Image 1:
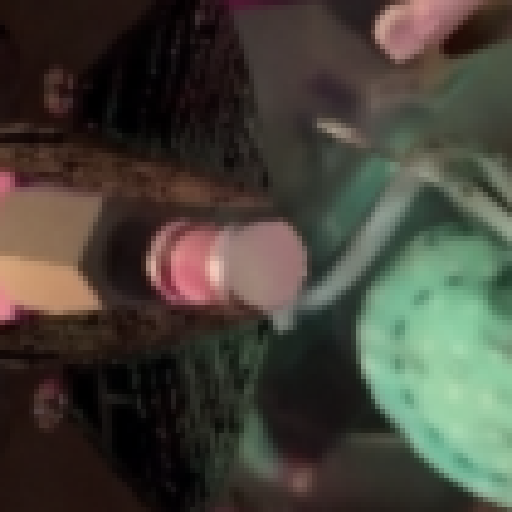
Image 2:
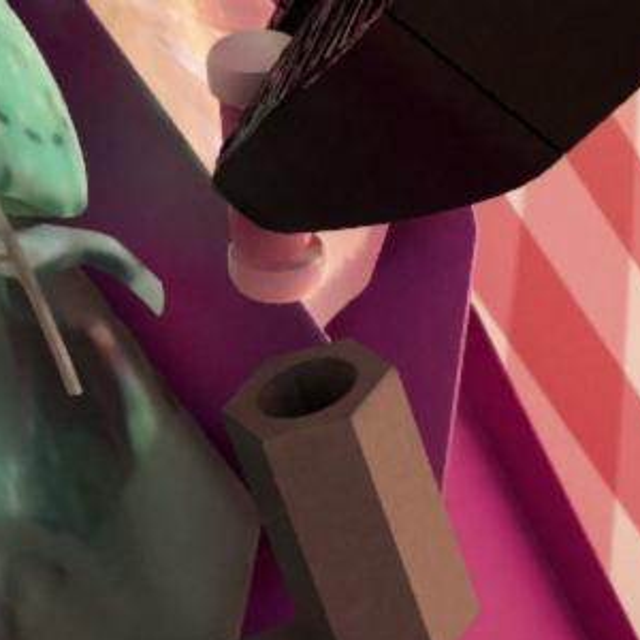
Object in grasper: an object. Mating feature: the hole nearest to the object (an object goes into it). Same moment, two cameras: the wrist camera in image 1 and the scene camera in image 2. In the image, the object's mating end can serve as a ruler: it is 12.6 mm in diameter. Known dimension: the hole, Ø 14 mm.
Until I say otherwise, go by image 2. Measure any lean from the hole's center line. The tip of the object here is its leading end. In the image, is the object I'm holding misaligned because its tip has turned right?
No
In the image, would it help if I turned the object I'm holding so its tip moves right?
Yes
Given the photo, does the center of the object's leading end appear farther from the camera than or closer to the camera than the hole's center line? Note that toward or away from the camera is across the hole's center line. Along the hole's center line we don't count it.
closer
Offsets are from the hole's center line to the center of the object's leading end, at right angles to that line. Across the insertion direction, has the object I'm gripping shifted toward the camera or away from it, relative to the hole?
It has shifted toward the camera.
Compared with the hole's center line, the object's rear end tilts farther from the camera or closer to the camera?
closer
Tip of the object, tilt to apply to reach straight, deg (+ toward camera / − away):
6°
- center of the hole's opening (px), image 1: (141, 257)
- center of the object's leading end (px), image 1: (185, 261)
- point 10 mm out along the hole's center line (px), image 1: (172, 262)
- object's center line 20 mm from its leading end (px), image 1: (223, 269)
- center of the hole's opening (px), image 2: (306, 387)
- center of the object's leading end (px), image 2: (279, 280)
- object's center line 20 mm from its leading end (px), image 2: (273, 145)
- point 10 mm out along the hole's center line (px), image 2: (283, 325)
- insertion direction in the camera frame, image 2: [0.34, 0.82, 0.47]
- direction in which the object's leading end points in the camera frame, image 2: [0.08, 0.83, 0.55]
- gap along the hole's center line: 17.1 mm
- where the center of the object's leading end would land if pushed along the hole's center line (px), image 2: (318, 387)
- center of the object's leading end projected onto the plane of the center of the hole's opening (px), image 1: (132, 254)
